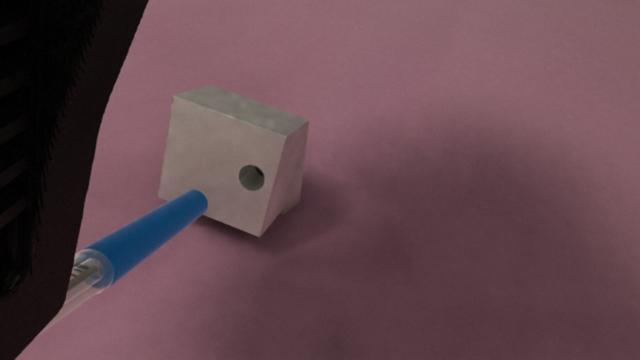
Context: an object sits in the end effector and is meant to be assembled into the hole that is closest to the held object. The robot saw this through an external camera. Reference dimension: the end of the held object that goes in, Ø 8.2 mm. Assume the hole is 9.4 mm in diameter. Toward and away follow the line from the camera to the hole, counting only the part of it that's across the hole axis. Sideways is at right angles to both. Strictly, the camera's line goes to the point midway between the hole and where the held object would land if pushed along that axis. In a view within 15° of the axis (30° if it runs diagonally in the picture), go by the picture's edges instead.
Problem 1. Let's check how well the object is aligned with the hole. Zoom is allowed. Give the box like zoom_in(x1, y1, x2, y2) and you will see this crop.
zoom_in(140, 110, 300, 270)
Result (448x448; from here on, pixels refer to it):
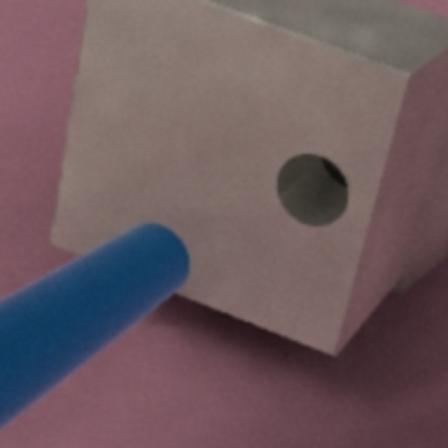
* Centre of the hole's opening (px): [312, 190]
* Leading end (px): [158, 257]
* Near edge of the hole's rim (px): [339, 169]
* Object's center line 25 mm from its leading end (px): [10, 354]
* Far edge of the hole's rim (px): [286, 210]
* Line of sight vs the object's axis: 34°
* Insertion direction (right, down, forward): [0.24, -0.32, 0.92]
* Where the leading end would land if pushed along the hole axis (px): [270, 174]
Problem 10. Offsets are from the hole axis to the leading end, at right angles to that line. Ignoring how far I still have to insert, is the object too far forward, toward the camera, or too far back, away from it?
It's too far back.
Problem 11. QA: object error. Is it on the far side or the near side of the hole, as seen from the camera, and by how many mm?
Far side, 3.1 mm
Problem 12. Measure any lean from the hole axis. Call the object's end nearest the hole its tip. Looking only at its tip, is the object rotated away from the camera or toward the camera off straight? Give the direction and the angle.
Away from the camera, 3°
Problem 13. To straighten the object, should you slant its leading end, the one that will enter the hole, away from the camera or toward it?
toward
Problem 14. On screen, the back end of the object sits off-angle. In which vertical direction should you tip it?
Down
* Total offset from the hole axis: 0.0056 m
